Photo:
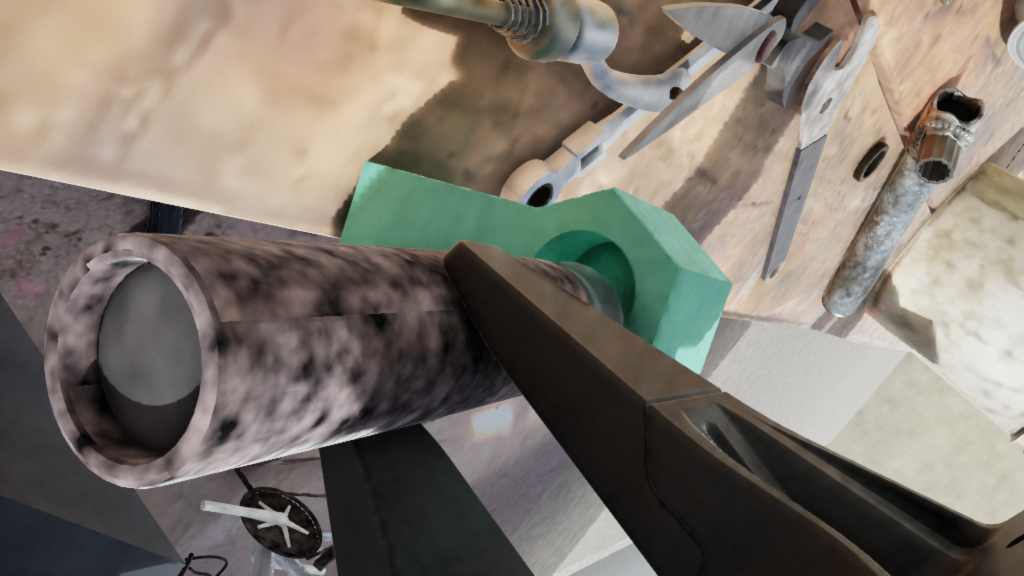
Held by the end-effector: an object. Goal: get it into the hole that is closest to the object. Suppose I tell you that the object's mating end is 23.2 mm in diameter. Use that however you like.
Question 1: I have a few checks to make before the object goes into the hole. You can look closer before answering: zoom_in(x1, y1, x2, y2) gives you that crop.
zoom_in(340, 130, 750, 540)
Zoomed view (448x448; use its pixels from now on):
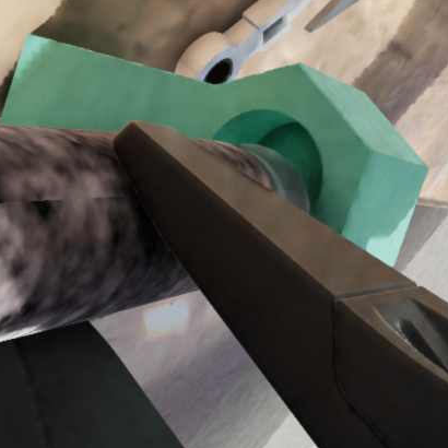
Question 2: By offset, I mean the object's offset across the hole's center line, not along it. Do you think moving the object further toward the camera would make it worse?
Yes
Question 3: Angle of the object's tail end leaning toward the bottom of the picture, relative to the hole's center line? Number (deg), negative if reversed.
4
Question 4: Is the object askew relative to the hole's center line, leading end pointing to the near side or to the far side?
Far side
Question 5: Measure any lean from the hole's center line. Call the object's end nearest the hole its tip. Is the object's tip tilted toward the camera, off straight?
No.
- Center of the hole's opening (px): [259, 174]
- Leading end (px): [250, 208]
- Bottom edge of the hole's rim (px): [250, 240]
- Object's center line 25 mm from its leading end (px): [184, 213]
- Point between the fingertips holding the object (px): [62, 210]
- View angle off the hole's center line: 25°
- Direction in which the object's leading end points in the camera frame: [0.46, 0.00, 0.89]
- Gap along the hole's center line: 3.6 mm
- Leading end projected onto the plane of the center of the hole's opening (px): [259, 208]
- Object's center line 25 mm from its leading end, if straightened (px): [181, 200]
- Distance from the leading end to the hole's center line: 6.1 mm
